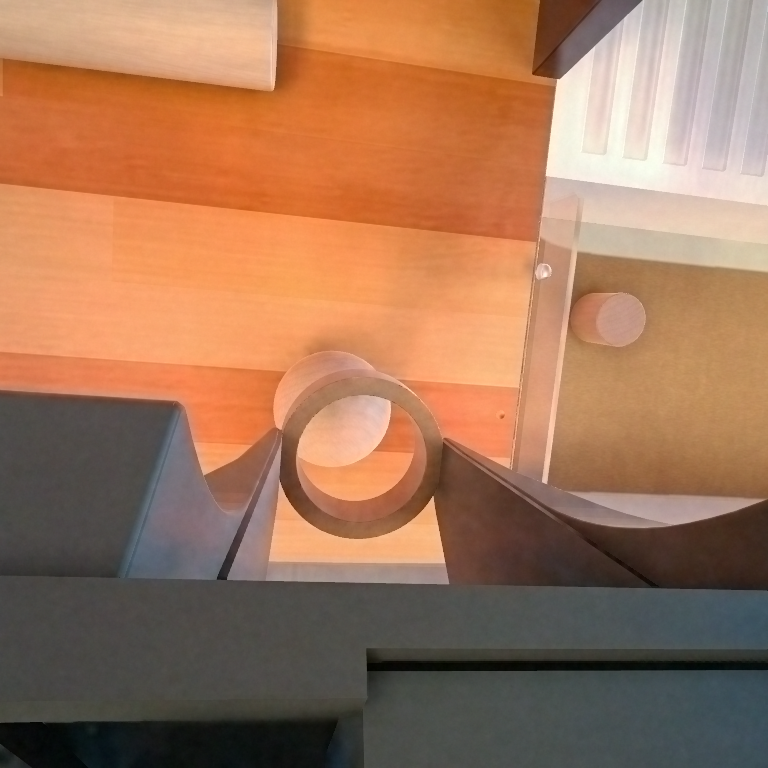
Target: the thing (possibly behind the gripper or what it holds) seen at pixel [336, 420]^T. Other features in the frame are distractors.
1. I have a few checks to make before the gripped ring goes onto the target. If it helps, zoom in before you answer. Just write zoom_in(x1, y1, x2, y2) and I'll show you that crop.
zoom_in(230, 290, 480, 540)
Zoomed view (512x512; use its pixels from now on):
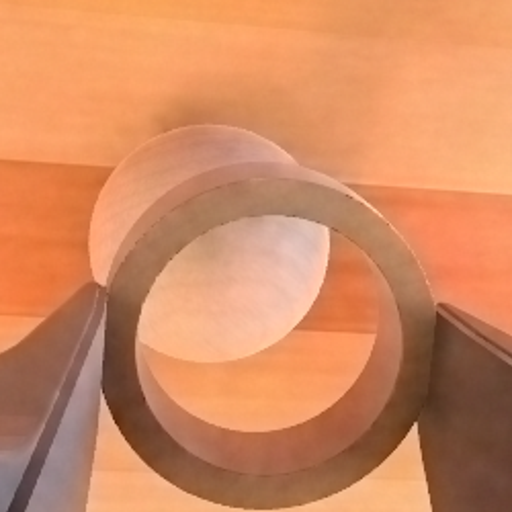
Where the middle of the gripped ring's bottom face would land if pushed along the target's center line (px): (241, 268)
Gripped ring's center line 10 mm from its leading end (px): (266, 335)
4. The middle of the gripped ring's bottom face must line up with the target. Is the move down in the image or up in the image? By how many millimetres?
0 mm
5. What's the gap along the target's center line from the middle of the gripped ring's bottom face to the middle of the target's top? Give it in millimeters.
Can't tell exactly from nearly end-on: about 13 to 33 mm. A side view would help.
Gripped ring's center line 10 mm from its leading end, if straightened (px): (267, 335)
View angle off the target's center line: 12°
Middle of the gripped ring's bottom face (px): (259, 315)
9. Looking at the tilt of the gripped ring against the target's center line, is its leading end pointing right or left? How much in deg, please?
1° right
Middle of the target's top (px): (217, 267)
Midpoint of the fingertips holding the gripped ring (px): (257, 317)
